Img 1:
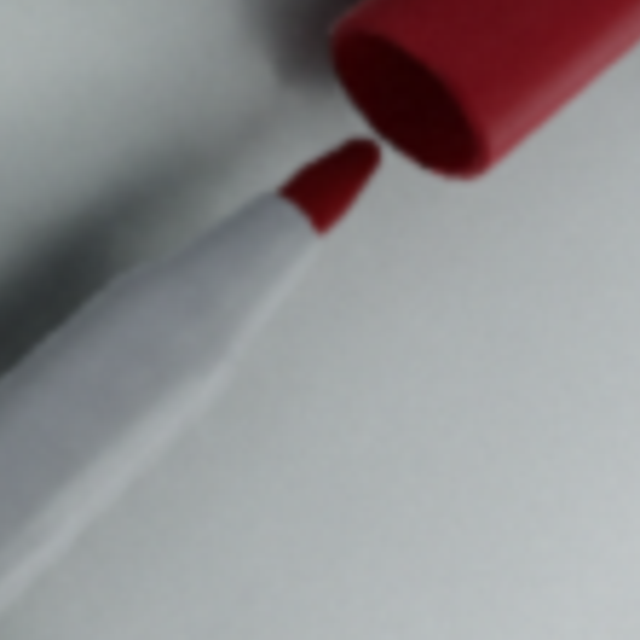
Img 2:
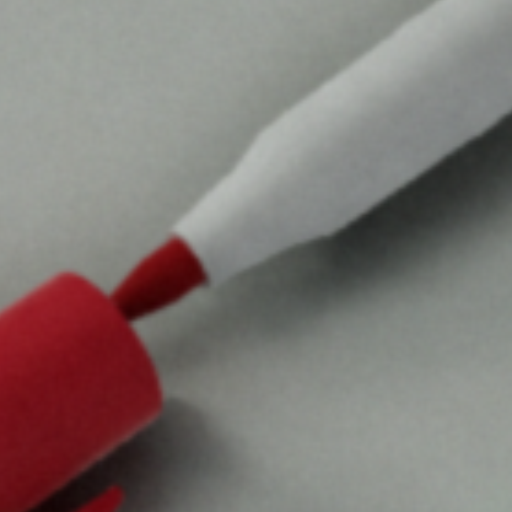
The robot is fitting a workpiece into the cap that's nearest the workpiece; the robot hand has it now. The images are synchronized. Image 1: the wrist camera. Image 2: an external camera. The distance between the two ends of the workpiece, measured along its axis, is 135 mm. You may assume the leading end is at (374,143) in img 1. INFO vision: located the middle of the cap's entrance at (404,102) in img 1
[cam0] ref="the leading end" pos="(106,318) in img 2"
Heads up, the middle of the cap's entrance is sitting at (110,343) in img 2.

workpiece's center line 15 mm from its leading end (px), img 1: (179,325)
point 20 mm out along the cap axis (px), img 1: (124,346)
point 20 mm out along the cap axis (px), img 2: (358,173)
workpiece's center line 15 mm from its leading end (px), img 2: (291,186)
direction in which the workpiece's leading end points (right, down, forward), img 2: [-0.79, 0.57, -0.23]
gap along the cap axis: 1.5 mm
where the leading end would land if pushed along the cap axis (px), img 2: (87,331)
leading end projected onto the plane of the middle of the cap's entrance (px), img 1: (394,125)

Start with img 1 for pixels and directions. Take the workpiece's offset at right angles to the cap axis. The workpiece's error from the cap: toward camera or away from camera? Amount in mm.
Away from camera, 2.8 mm.

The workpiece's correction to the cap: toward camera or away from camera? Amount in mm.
Toward camera, 2.8 mm.

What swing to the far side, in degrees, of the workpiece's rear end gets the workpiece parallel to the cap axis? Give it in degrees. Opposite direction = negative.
2

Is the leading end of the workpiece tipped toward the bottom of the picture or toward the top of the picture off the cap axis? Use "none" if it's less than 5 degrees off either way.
none

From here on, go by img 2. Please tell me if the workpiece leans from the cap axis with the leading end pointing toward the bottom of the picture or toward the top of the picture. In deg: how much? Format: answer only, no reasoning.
1 degree down

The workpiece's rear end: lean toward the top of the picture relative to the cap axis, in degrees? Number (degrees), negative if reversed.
1

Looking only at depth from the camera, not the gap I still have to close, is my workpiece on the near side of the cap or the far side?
It's on the far side.

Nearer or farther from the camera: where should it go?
nearer
